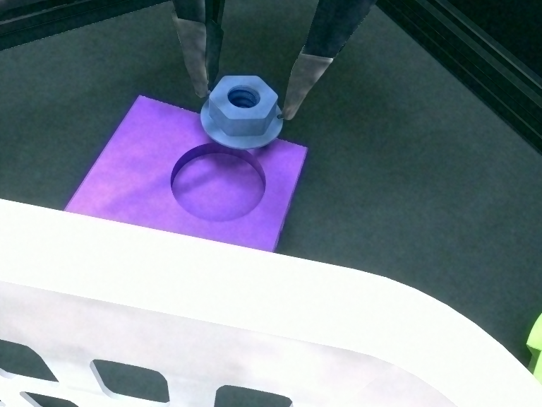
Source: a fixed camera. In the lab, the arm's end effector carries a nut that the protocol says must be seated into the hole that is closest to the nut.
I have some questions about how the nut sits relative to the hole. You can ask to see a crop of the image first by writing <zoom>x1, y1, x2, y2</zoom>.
<zoom>130, 40, 370, 280</zoom>
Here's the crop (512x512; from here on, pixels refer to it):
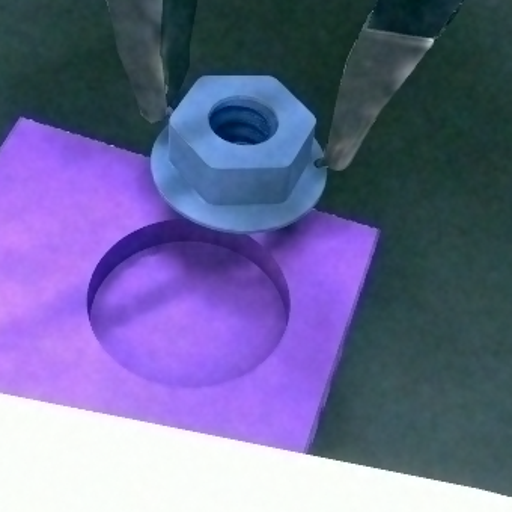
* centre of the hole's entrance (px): (189, 298)
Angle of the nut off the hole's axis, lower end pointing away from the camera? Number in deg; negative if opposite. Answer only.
-3
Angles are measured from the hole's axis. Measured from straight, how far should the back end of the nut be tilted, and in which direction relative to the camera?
3°, toward the camera
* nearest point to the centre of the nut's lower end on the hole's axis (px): (190, 260)
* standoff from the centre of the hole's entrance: 12 mm
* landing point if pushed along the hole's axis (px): (235, 209)
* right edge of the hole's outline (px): (290, 305)
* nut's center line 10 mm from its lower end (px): (242, 129)
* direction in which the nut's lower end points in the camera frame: [-0.12, 0.56, 0.82]
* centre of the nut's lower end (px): (239, 168)
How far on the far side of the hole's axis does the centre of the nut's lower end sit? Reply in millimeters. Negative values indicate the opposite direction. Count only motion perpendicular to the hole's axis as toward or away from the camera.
+23
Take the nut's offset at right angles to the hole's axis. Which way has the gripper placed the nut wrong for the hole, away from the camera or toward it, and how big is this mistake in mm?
Away from the camera, 23 mm.
